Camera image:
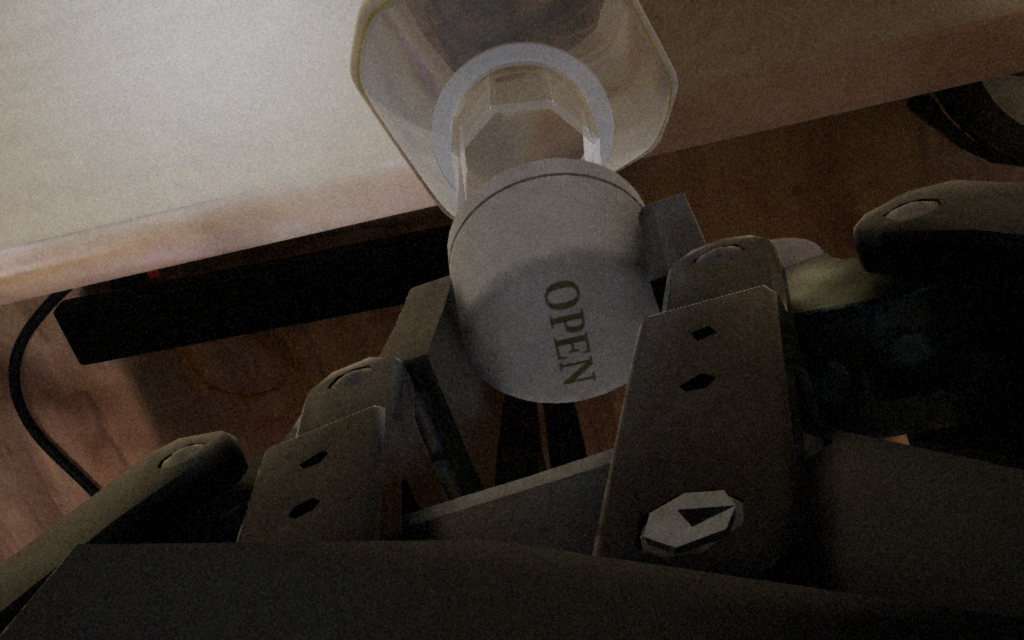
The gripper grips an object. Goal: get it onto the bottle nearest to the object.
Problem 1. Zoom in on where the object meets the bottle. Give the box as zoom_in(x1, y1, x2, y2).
zoom_in(340, 0, 730, 390)
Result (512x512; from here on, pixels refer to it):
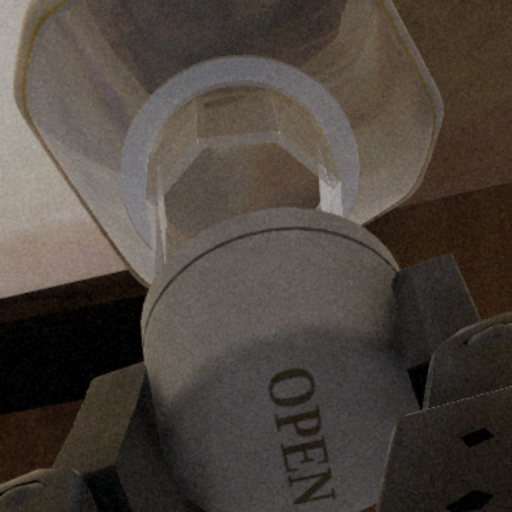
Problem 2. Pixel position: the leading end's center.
x=273, y=318
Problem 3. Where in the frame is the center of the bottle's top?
x=245, y=228
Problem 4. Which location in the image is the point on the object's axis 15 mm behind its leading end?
x=292, y=403
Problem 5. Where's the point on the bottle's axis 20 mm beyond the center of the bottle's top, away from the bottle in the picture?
x=253, y=294
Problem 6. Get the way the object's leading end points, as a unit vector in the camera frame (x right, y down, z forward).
[-0.11, -0.67, 0.74]
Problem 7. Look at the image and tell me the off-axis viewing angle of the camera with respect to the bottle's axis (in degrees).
21
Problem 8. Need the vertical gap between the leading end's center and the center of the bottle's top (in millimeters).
15.5
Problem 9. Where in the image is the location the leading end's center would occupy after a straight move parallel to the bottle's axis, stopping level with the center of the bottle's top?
x=265, y=266
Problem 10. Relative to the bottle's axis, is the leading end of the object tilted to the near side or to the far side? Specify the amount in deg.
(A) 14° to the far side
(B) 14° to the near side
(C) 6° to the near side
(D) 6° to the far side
B
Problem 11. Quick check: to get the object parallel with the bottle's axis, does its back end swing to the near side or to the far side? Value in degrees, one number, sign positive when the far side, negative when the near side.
-14
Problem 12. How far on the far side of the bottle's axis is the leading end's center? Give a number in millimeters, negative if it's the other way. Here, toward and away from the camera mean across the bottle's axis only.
+5.4
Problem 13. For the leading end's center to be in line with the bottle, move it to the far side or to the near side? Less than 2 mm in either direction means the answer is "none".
near side
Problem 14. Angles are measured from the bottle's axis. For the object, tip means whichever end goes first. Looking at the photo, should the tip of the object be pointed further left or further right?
It should be pointed further right.
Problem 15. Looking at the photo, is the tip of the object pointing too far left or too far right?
It's pointing too far left.
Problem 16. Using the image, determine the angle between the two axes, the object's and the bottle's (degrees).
14
